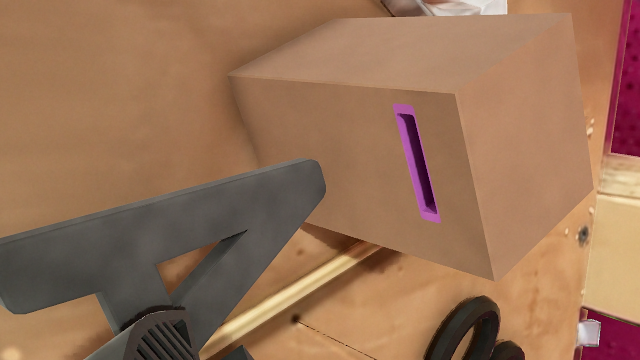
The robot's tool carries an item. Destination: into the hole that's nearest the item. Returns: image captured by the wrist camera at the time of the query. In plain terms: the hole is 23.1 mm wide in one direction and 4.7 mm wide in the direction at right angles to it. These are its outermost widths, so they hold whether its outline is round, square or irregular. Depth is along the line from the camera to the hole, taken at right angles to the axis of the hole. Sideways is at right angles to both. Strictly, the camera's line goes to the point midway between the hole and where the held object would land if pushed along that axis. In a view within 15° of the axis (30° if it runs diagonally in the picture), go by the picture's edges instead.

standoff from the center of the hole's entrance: 21.1 mm
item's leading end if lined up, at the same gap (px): x=346, y=218
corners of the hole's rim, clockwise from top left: x=395, y=112, x=413, y=114, x=437, y=214, x=420, y=210
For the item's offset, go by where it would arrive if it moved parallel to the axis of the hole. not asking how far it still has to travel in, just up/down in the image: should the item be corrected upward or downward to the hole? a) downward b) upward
a
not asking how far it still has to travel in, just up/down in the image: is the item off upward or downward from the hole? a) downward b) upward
b
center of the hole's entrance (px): x=417, y=165
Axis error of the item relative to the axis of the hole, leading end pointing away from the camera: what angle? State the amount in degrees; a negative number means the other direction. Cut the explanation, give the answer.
5
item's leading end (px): x=317, y=174
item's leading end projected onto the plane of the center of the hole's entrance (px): x=390, y=124
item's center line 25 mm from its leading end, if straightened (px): x=211, y=244
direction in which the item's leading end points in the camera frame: [0.65, -0.46, 0.60]
